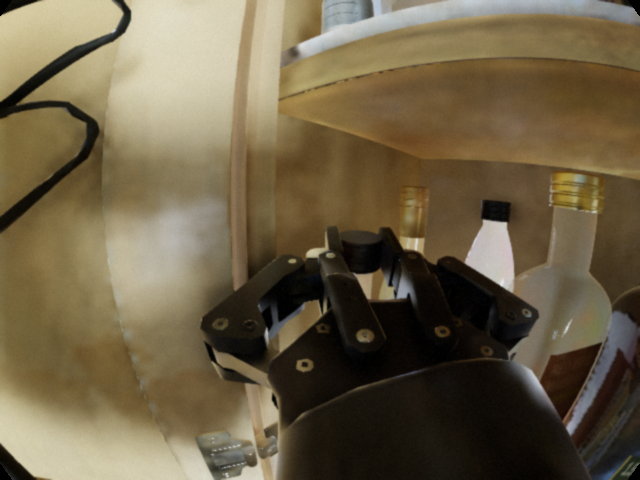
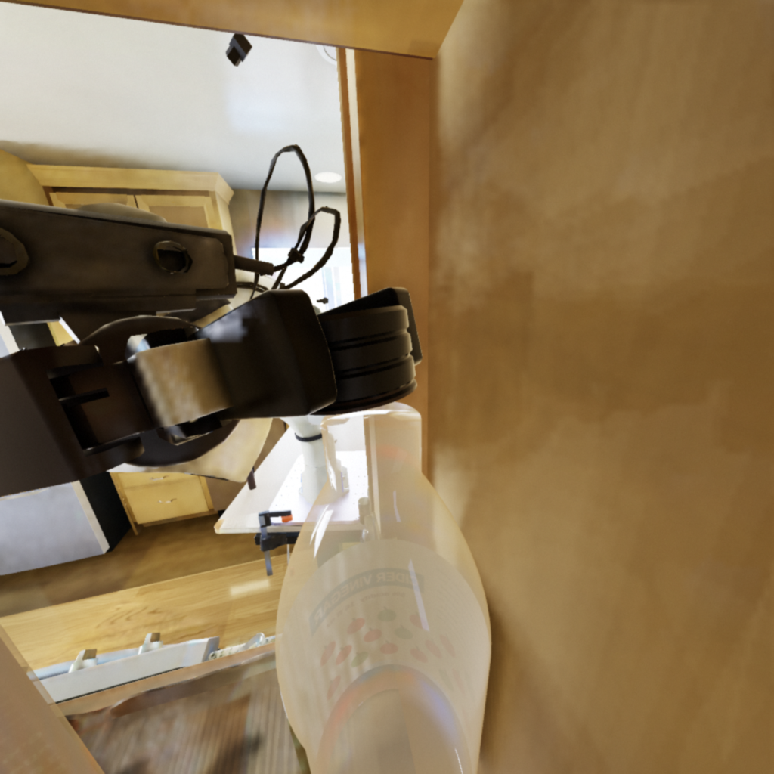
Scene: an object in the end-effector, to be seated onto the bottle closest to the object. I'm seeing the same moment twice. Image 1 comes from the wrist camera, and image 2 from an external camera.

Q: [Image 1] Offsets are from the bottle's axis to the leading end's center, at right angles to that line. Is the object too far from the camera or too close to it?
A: Too close to the camera, by 2 mm.

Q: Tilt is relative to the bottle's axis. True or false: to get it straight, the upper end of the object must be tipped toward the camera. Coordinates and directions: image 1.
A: False

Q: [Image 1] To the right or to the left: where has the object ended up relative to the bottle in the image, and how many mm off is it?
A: To the right, 2 mm
